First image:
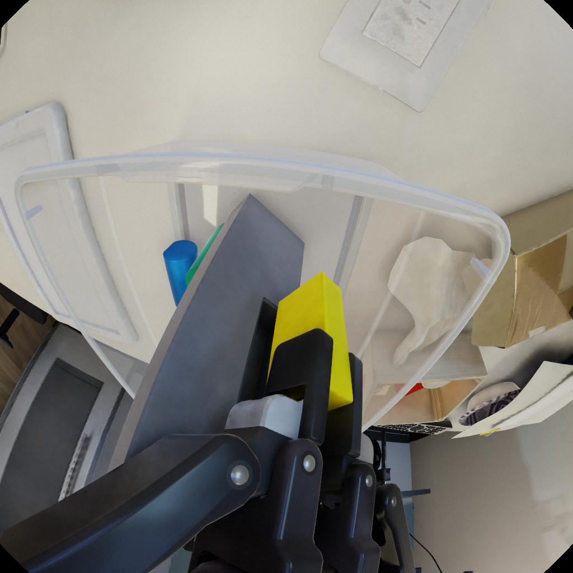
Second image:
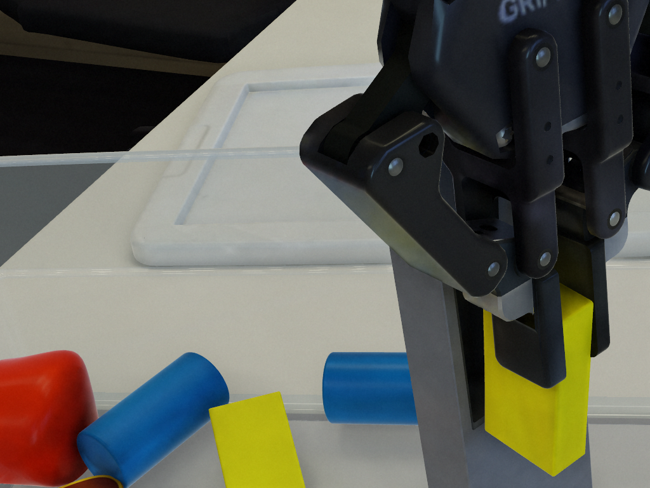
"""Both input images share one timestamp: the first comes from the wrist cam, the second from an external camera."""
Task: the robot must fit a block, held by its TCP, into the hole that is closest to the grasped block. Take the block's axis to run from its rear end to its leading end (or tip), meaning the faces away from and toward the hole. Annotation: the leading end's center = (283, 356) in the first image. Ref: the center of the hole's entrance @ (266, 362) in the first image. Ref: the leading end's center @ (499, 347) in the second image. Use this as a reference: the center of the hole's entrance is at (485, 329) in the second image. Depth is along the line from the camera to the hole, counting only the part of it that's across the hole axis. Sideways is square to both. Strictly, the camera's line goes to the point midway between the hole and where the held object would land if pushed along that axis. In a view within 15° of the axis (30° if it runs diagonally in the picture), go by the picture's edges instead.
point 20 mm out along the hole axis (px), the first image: (299, 347)
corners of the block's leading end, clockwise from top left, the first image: (277, 301), (297, 317), (290, 425), (261, 411)
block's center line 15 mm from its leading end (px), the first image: (309, 341)
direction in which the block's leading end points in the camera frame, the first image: [-0.71, 0.52, 0.47]
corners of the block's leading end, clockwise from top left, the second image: (481, 279), (517, 257), (516, 408), (483, 431)
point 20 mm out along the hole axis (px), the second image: (533, 355)
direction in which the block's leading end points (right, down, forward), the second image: [-0.64, -0.41, 0.65]
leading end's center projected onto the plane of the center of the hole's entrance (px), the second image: (480, 336)
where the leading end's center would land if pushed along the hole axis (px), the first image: (270, 361)
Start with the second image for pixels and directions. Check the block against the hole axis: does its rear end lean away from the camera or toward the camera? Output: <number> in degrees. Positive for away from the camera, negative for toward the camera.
4
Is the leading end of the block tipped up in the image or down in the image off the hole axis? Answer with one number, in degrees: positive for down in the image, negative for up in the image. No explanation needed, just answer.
-3
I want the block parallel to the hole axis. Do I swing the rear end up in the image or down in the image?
up
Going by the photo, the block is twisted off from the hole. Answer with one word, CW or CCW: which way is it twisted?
CW
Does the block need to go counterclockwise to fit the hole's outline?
Yes
